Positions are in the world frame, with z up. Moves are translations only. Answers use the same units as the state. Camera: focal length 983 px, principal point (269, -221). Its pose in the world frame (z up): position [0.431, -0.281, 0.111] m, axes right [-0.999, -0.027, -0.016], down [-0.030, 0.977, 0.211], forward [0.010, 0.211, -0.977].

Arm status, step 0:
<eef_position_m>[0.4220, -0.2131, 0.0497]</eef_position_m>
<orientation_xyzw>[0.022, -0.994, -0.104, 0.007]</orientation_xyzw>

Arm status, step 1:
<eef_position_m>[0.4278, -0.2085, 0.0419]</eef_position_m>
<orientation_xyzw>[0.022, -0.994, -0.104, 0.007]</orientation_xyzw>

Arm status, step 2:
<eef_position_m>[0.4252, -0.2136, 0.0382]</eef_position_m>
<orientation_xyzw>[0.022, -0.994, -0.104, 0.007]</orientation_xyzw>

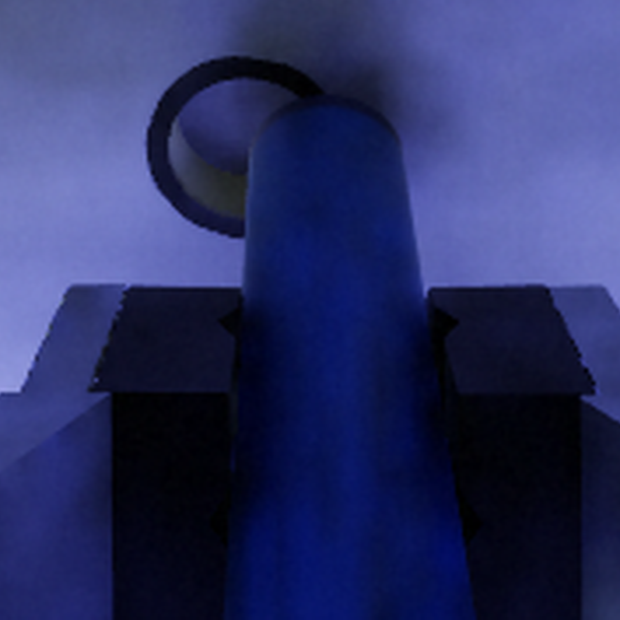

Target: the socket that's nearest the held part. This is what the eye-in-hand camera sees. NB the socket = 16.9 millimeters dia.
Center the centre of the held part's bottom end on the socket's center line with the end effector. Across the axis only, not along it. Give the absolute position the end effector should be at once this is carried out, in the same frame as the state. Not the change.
[0.4336, -0.2121, 0.0382]
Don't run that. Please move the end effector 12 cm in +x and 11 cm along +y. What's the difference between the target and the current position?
[0.1200, 0.1100, 0.0000]
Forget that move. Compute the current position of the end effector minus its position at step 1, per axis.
[-0.0026, -0.0051, -0.0037]
